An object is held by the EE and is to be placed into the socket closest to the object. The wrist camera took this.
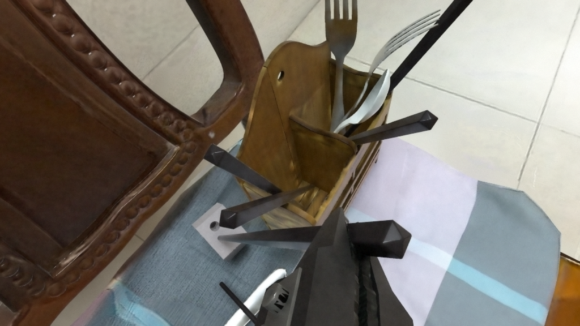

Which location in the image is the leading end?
(219, 238)
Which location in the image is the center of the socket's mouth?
(214, 226)
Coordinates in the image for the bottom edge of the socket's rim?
(214, 231)
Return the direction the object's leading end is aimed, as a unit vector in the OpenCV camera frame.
[-0.37, 0.21, 0.91]
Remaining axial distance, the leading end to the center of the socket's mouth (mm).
Unclear from nearly end-on: probably 0 to 10 mm. A look from the side would help.
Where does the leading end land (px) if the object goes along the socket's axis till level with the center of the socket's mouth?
(219, 237)
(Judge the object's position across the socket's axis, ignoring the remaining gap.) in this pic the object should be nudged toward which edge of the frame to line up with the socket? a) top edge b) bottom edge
a
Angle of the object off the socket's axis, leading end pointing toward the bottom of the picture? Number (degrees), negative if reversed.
+9.3
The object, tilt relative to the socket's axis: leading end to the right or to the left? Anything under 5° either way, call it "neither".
neither
